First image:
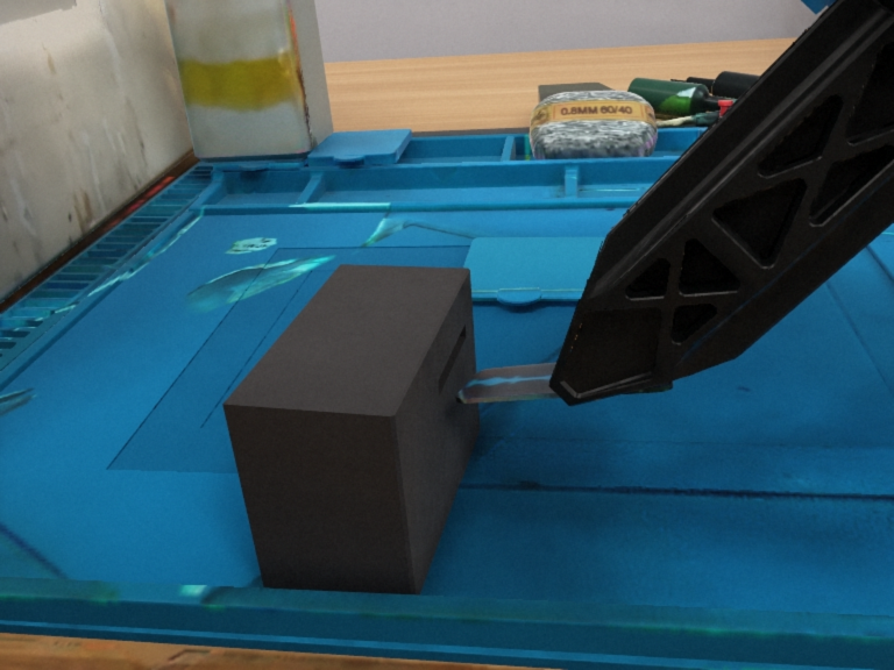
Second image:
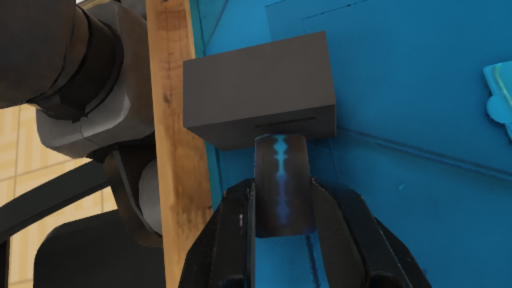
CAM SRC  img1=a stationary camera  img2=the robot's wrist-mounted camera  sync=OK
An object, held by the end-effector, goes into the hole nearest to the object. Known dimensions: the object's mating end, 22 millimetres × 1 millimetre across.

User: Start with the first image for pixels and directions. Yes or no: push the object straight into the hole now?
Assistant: No. Swing the object's back end 7° toward the bottom of the picture and 6° away from the viewer, pivoting on its leading end. Roll it 14° anticlockwise, as seen from its back end. Shift the object 5.4 mm toward the top of the picture. Then push it straight in.

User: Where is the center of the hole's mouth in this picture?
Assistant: (452, 357)

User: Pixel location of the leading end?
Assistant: (466, 385)

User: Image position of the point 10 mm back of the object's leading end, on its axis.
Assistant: (514, 382)

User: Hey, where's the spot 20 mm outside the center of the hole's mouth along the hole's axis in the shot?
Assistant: (551, 363)

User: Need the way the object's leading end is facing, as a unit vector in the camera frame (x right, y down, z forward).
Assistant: [-0.94, 0.09, 0.33]

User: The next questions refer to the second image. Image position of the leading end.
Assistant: (280, 134)

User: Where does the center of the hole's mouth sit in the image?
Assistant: (284, 122)

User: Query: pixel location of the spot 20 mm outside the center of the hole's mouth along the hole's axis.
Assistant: (289, 172)

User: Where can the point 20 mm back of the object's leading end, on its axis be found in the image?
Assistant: (281, 180)

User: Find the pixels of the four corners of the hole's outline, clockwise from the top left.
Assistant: (254, 125), (315, 116), (315, 119), (256, 128)

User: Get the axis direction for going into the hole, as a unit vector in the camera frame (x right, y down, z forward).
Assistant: [-0.06, -0.96, 0.28]

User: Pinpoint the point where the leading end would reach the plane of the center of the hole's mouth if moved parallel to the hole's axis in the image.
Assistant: (279, 126)

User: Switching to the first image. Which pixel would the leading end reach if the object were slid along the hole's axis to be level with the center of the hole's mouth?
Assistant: (451, 384)

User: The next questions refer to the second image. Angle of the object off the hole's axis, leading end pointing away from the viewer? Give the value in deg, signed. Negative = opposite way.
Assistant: 9

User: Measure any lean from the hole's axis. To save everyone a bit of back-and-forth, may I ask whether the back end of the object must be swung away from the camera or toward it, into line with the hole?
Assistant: Away
